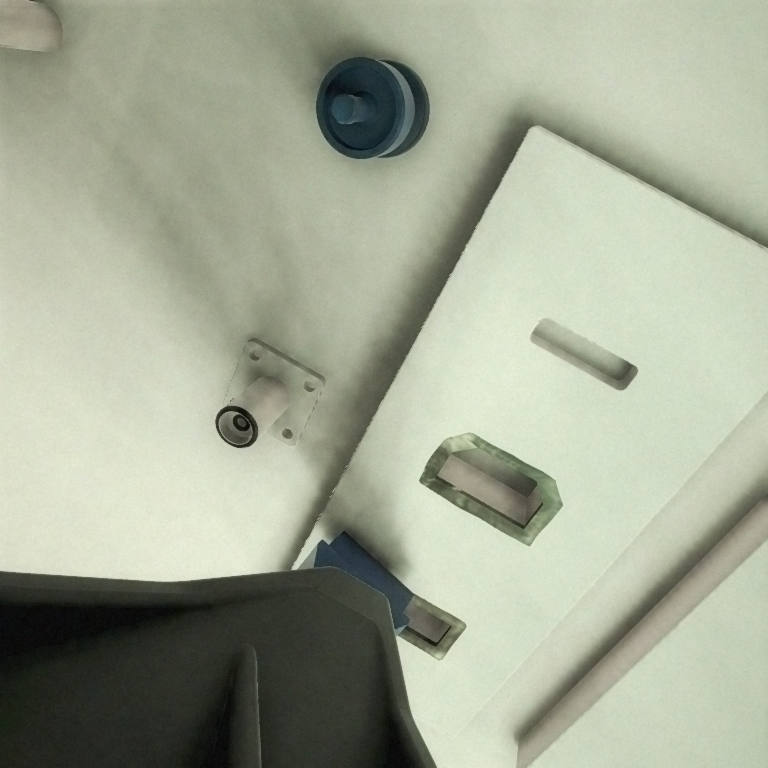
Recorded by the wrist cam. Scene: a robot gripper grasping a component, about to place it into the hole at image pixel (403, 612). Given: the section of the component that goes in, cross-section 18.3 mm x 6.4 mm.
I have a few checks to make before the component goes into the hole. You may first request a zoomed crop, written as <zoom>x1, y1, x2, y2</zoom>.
<zoom>210, 470, 500, 760</zoom>
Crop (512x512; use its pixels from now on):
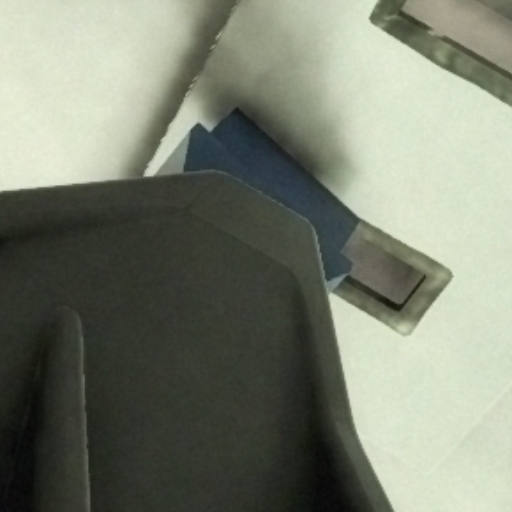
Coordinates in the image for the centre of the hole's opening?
(340, 252)
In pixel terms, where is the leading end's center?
(281, 181)
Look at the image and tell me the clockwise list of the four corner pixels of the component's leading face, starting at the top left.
(236, 106), (361, 219), (327, 257), (205, 145)
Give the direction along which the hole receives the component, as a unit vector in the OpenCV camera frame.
[0.27, -0.38, 0.89]
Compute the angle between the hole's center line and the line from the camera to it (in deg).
45°
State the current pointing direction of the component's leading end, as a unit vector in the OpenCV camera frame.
[0.31, -0.13, 0.94]
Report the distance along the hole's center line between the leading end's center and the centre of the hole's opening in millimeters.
3.2 mm
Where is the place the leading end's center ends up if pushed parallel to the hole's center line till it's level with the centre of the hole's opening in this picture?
(289, 163)
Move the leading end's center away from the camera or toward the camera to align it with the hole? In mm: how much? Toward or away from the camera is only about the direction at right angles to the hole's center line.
Away, 9.2 mm
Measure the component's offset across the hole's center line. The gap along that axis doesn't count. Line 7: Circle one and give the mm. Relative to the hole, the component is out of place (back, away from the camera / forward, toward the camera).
Forward, toward the camera, 9.2 mm
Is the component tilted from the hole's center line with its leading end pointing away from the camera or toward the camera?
Away
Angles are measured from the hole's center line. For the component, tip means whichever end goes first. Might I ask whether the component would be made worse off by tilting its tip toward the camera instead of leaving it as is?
No
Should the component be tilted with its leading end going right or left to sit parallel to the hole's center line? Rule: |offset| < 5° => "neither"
Left
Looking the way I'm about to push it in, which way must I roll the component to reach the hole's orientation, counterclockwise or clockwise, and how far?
Counterclockwise, 7°.
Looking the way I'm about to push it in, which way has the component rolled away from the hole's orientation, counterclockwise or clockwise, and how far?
Clockwise, 7°.
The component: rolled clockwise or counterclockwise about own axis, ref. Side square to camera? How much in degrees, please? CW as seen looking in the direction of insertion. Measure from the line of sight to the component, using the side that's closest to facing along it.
Clockwise, 1°
